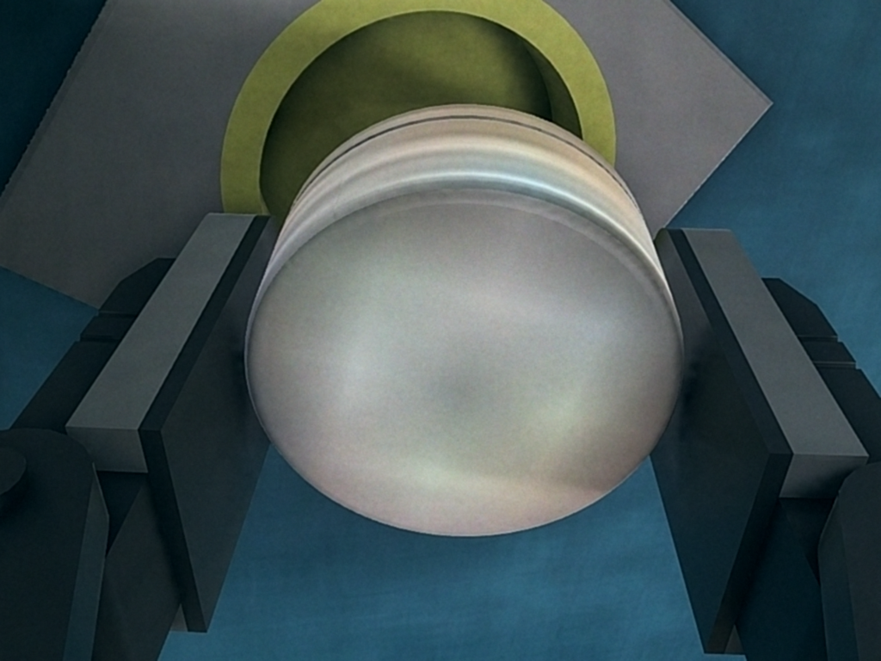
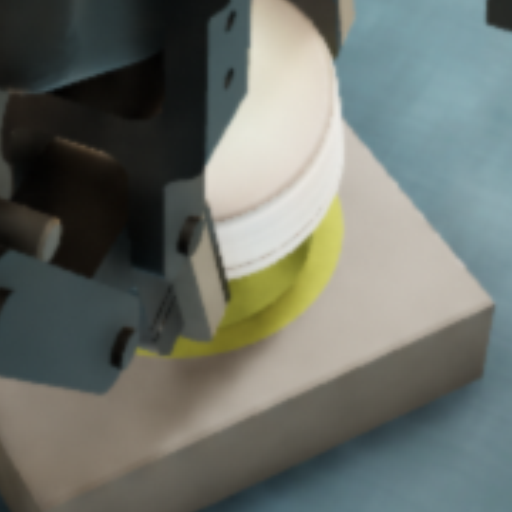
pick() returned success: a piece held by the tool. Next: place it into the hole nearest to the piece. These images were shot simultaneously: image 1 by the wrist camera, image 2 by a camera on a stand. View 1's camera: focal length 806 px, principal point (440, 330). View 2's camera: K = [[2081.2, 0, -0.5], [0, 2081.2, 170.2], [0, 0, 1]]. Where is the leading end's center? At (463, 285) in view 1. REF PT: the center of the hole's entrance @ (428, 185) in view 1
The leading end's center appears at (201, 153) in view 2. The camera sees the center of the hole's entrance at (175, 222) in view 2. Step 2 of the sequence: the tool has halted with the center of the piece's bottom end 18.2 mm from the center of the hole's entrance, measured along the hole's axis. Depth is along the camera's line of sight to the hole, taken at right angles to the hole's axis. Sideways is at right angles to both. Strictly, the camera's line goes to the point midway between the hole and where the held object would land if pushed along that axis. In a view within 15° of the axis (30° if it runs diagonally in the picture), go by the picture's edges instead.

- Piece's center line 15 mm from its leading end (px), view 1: (462, 366)
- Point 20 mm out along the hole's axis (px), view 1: (471, 256)
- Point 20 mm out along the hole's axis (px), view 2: (174, 135)
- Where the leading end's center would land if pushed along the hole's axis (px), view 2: (202, 232)
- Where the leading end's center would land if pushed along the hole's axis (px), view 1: (426, 217)
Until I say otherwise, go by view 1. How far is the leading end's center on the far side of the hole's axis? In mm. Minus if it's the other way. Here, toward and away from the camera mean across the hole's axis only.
3.8
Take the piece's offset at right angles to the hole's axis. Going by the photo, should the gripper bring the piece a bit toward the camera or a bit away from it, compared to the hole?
A bit toward the camera, 3.8 mm.
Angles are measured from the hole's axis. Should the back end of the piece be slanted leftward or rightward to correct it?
It should be slanted rightward.
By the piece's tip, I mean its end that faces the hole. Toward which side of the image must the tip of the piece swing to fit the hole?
Left
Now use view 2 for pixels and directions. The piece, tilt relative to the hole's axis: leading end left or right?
Right
